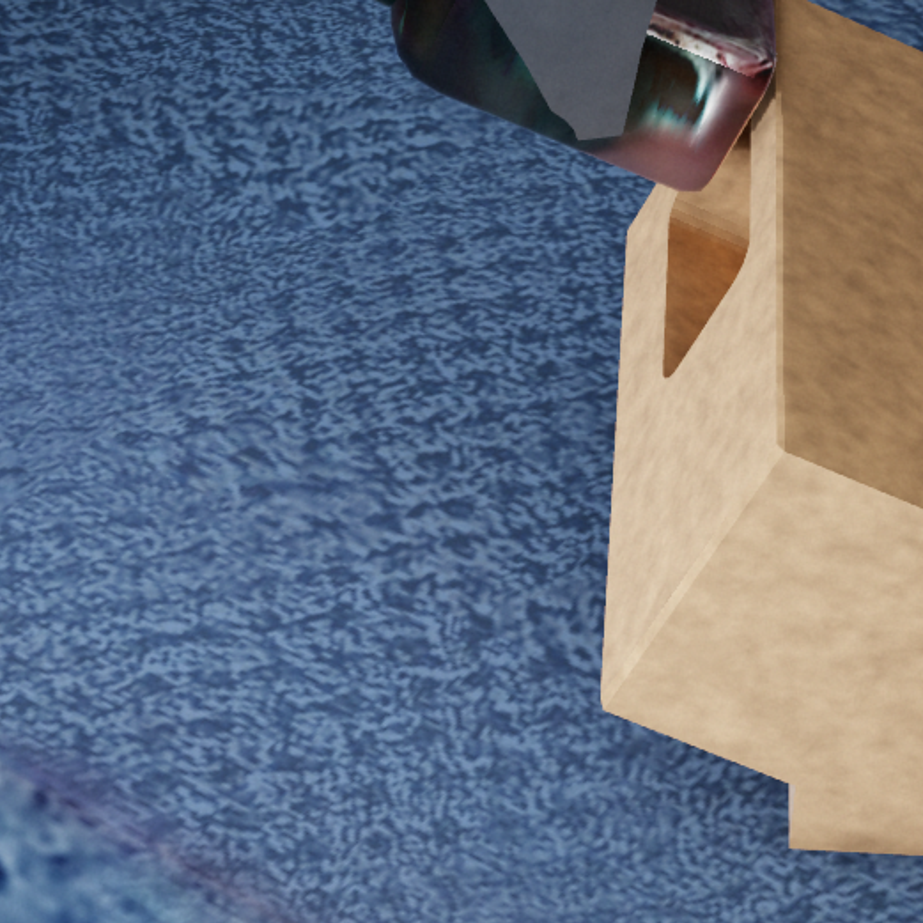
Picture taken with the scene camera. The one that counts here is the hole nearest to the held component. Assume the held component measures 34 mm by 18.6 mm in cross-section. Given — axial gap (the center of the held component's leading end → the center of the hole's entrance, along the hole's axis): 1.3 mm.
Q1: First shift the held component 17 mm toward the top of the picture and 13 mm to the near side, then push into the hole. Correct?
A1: No. That move goes the wrong way. Turn the held component 2° clockwise, as seen from its back end. Move the held component 17 mm toward the bottom of the picture and 13 mm to the near side. Then slide it straight in.
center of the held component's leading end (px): (736, 65)
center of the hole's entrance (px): (707, 229)
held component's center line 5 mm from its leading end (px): (695, 48)
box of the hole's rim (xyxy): [661, 73, 751, 391]
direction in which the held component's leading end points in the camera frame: [0.92, 0.35, 0.19]
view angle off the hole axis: 75°
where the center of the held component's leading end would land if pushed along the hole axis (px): (746, 70)
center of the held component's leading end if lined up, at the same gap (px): (696, 224)
